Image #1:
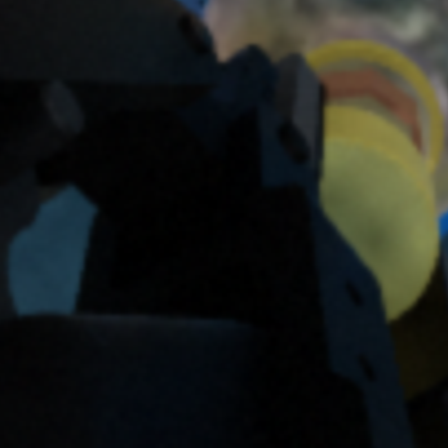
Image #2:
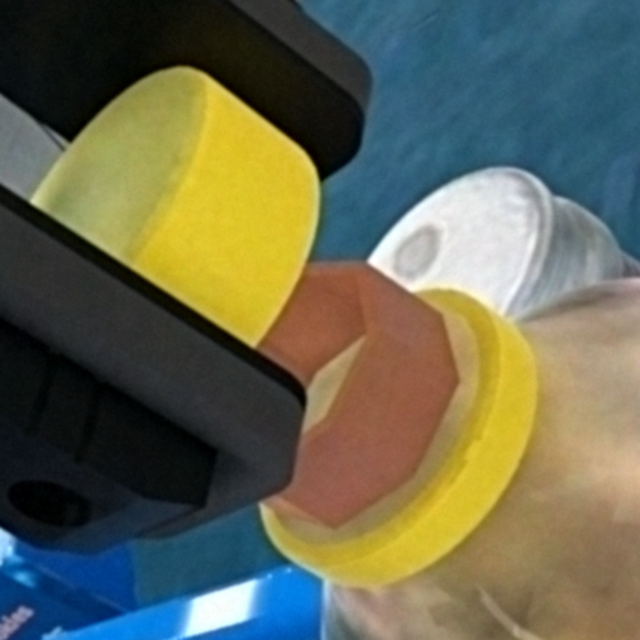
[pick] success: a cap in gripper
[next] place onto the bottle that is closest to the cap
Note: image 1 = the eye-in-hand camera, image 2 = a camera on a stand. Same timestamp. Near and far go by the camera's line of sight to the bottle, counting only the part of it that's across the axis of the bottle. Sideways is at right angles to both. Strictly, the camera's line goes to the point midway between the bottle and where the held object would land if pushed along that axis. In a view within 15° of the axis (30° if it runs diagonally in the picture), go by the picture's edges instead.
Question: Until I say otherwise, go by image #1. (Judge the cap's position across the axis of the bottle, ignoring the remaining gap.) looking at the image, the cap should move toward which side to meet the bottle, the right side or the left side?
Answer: the right side
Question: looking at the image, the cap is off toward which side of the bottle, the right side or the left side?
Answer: the left side
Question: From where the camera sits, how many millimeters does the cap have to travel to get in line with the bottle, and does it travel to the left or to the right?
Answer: 2.1 mm, to the right
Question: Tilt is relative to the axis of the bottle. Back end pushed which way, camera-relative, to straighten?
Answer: Toward the camera.
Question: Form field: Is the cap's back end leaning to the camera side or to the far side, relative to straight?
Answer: The back end leans 2° to the far side.
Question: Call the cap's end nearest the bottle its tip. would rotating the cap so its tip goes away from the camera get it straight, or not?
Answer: yes
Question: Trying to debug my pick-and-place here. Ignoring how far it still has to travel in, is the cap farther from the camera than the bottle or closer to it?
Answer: Farther
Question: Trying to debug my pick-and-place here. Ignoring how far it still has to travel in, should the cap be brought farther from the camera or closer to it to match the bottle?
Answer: Closer
